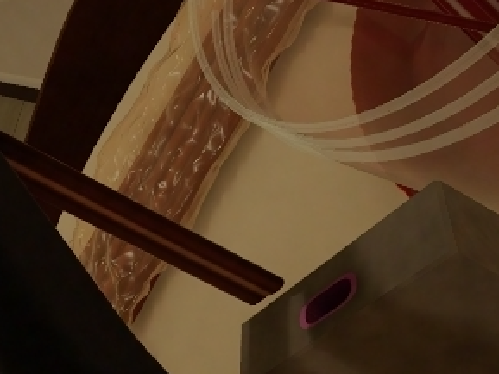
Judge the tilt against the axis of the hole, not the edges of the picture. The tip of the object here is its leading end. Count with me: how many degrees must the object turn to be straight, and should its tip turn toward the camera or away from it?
11 degrees, toward the camera.

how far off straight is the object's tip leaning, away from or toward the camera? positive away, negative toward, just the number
+11°

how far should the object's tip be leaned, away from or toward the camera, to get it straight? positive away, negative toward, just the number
-11°

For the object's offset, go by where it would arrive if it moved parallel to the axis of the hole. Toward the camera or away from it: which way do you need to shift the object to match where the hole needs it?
Toward

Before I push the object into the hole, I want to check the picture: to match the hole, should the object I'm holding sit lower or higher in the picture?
higher
